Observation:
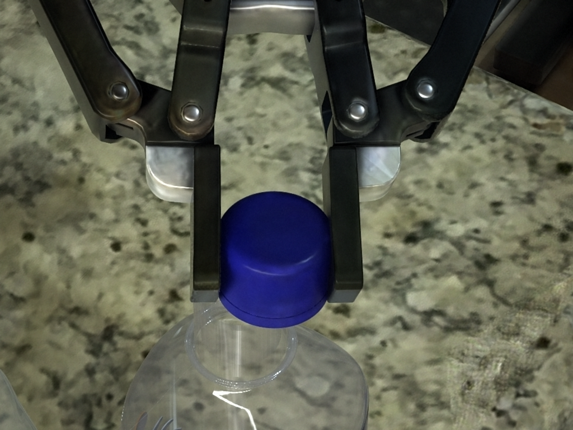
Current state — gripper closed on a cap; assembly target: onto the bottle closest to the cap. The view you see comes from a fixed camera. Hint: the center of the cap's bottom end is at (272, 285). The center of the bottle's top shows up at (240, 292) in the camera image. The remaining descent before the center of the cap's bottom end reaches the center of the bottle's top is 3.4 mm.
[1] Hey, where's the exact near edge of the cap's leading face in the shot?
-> (272, 329)

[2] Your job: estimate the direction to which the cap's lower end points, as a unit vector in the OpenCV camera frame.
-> [-0.04, 0.68, 0.73]

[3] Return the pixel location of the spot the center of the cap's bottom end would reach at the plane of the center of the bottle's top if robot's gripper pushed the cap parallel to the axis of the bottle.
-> (272, 293)

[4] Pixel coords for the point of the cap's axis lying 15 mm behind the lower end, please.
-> (274, 246)

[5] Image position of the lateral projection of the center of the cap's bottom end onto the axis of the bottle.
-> (240, 284)

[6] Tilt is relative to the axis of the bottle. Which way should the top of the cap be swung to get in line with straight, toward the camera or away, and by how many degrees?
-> Toward the camera, 2°
